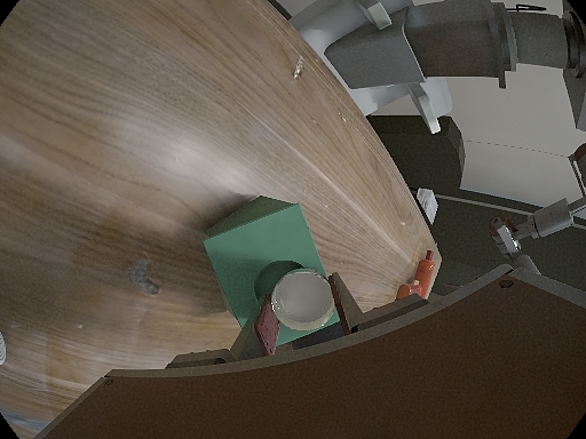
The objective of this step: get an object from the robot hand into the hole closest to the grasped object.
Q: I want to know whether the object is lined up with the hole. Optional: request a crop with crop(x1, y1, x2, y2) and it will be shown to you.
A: crop(210, 210, 390, 390)
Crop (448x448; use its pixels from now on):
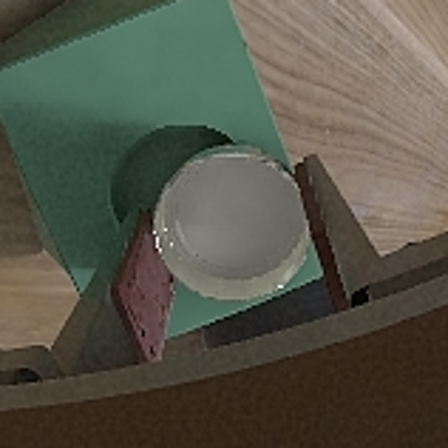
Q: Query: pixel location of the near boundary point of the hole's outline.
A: [158, 128]
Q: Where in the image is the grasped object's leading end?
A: [234, 214]
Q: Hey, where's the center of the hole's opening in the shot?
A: [184, 198]
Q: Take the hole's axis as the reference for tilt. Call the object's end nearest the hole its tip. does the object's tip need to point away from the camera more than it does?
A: no
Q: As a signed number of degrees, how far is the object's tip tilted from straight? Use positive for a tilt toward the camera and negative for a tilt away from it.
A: -6°
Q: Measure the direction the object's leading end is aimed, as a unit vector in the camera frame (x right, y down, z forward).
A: [0.09, 0.02, 1.00]
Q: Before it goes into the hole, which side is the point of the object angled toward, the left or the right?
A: It's angled toward the right.
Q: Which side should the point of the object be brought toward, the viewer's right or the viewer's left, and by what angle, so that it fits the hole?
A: The viewer's left, 10°
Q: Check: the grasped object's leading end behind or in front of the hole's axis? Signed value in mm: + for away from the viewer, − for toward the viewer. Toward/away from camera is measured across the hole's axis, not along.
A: 7.1
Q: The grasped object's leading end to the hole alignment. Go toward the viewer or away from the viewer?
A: toward
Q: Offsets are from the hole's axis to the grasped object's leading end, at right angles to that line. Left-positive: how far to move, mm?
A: 11.0 mm
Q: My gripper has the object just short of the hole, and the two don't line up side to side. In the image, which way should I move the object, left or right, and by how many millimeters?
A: Left, 11.0 mm
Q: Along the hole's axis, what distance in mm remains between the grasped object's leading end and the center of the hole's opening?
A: 5.1 mm
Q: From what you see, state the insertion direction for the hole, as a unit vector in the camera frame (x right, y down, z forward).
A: [-0.11, -0.02, 0.99]
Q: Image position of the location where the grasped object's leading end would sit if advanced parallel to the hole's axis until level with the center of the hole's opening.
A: [231, 208]
